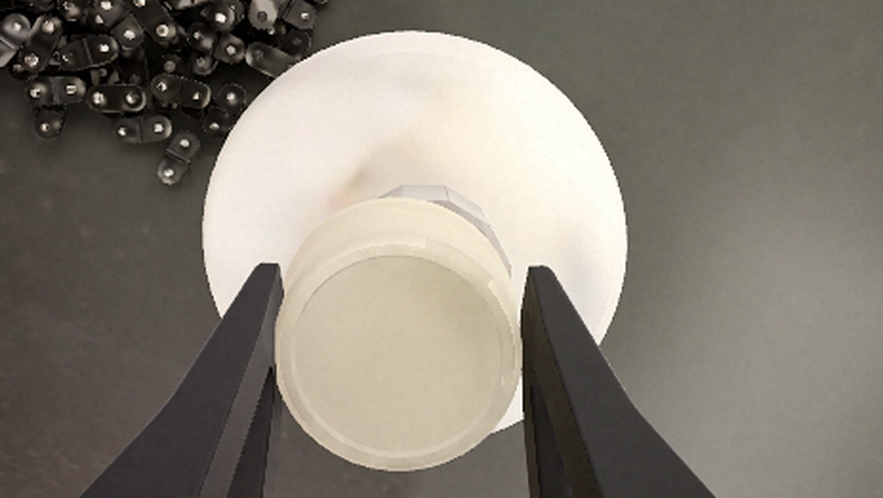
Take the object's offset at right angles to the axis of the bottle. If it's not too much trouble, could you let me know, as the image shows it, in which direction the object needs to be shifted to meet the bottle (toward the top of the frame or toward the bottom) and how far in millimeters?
Toward the top of the frame, 3 mm

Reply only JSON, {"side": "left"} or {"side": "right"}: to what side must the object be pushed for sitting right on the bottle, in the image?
{"side": "right"}

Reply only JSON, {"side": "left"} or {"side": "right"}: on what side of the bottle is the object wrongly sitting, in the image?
{"side": "left"}
